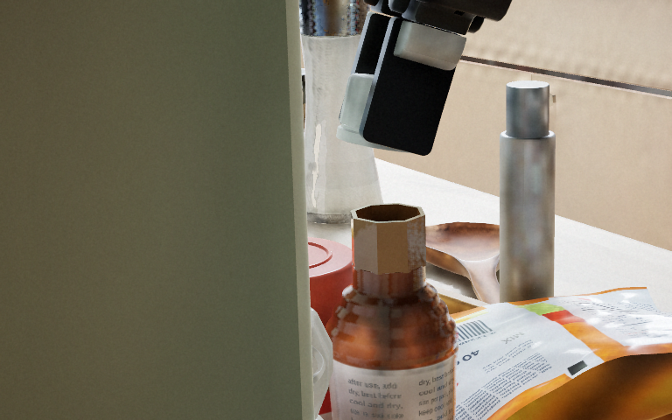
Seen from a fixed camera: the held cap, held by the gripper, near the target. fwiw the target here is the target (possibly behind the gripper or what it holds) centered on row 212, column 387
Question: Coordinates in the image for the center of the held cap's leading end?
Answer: (383, 144)
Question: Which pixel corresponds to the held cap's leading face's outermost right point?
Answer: (430, 152)
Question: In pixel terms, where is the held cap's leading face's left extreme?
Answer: (335, 137)
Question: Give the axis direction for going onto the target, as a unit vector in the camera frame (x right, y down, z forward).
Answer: [0.03, 0.96, 0.26]
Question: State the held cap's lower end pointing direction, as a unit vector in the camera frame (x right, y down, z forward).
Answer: [-0.16, 0.98, 0.15]
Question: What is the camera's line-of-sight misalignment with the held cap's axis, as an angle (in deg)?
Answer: 84 deg
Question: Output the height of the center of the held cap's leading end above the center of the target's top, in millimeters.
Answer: 22.3 mm
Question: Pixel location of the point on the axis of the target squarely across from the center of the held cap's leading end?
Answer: (386, 143)
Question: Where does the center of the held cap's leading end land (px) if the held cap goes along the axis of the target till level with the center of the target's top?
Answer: (384, 214)
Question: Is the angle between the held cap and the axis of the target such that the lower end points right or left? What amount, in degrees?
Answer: left, 10 deg
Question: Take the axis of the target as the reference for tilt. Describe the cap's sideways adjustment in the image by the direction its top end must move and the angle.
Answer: Left, 10°
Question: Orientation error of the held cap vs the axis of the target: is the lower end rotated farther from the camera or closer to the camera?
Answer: closer
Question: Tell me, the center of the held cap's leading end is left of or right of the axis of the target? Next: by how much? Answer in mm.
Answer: left, 1.0 mm
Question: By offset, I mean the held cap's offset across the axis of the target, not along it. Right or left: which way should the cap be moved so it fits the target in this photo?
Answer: right
